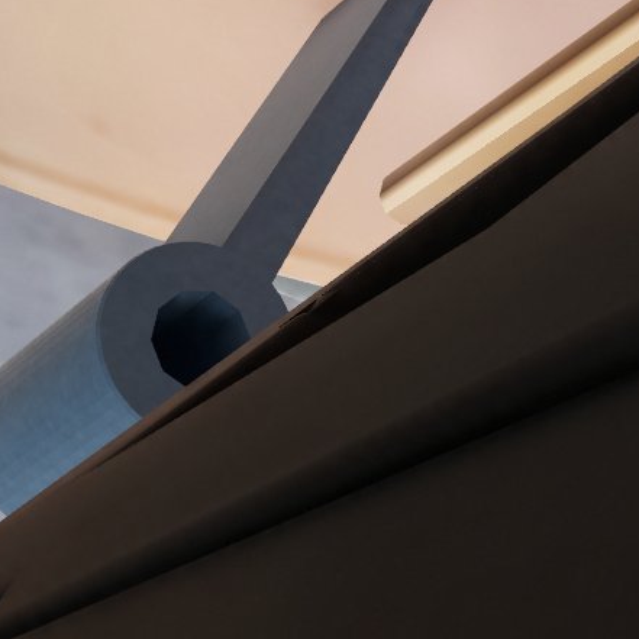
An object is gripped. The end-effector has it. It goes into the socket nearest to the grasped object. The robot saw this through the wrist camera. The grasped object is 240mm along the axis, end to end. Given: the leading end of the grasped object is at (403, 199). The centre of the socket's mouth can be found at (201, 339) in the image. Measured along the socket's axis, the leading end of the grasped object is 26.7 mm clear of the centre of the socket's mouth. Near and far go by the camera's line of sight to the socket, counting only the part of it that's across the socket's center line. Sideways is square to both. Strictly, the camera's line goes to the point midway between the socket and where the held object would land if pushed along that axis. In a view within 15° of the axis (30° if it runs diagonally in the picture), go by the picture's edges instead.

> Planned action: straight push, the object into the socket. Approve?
No. Tilt the object's tail end 11° away from the viewer, pivoting on its leading end. Move the object 8.9 mm toward the viewer. Then slide it straight in.
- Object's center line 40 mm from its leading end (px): (608, 58)
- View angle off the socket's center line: 33°
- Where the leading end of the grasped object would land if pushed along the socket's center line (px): (267, 297)
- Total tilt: 11°
